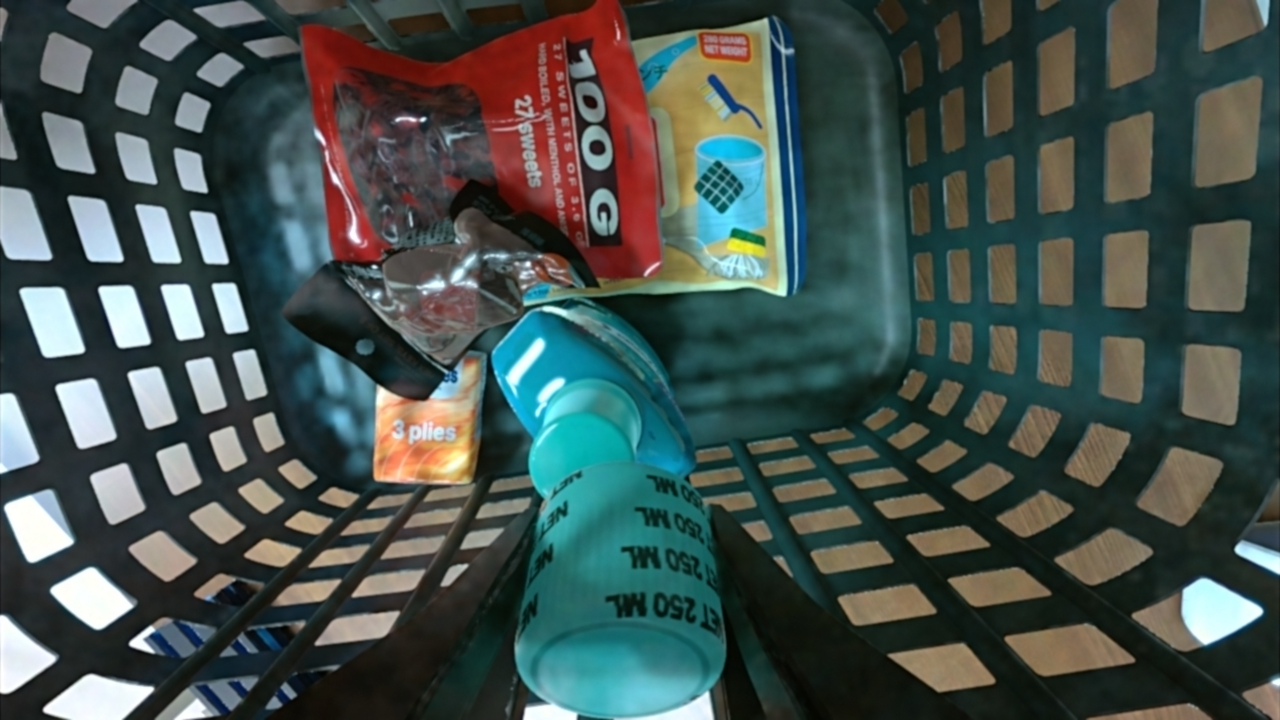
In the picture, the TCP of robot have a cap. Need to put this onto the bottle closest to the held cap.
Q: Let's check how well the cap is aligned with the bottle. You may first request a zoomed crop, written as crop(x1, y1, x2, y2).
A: crop(370, 310, 780, 720)
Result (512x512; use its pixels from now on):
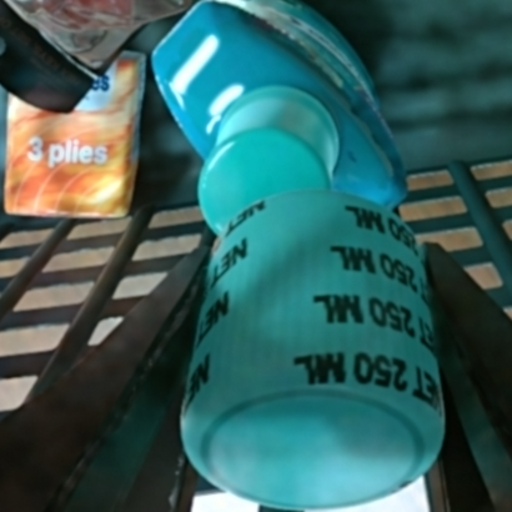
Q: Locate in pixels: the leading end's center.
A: [317, 262]
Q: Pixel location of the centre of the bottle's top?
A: [264, 194]
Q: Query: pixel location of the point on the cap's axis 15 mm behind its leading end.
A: [315, 349]
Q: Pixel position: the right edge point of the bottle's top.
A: [330, 203]
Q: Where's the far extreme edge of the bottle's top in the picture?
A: [256, 256]
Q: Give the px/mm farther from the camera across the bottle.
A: 5.2
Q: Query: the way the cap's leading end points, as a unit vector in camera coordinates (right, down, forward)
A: [-0.01, -0.49, 0.87]
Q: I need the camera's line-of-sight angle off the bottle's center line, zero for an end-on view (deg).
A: 23
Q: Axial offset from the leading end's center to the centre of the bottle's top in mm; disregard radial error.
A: 13 mm
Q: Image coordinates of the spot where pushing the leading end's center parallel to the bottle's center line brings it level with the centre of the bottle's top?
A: [318, 225]
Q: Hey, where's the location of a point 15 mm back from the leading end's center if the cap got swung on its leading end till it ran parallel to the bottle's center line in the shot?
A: [315, 319]
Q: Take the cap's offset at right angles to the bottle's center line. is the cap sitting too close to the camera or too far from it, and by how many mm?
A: too far from the camera, 4 mm
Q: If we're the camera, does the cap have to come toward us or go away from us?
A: toward us
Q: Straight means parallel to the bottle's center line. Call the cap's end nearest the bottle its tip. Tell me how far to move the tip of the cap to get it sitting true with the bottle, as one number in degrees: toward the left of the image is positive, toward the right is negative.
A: -3°
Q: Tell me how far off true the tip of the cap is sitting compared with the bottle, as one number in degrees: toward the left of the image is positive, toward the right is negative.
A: 3°
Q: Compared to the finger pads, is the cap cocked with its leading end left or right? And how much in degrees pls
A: 1° right
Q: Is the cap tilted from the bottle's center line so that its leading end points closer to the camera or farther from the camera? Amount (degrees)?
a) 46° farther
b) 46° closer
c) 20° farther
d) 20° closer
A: d
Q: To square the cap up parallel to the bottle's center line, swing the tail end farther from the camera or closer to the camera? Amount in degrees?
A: 20° closer
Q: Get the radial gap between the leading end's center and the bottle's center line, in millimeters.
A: 11
